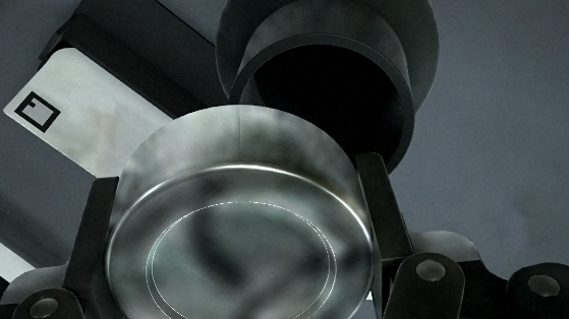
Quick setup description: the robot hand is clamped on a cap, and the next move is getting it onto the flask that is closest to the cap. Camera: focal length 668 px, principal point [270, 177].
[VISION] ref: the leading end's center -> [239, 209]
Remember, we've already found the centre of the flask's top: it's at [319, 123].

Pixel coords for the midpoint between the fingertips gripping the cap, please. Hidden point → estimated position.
[241, 188]

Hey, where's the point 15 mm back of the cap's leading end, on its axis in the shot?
[240, 252]

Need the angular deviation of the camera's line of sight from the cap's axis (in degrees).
38.3

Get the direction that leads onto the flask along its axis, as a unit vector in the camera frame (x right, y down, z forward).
[0.11, -0.53, 0.84]

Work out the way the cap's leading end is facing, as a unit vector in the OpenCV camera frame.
[-0.05, -0.58, 0.81]

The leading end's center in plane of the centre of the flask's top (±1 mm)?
no

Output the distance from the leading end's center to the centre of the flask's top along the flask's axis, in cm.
2.9

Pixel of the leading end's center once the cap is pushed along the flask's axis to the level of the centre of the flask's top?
[255, 148]

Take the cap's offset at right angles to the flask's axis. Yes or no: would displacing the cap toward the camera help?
Yes

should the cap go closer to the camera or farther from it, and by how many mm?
closer to the camera, 11 mm

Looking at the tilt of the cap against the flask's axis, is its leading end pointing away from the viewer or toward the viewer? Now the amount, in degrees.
2.1 degrees toward

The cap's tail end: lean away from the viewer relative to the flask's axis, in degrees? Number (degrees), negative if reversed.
+2.1

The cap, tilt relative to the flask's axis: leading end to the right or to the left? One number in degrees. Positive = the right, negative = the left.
-9.4

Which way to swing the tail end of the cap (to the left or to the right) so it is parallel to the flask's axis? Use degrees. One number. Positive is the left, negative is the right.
+9.4
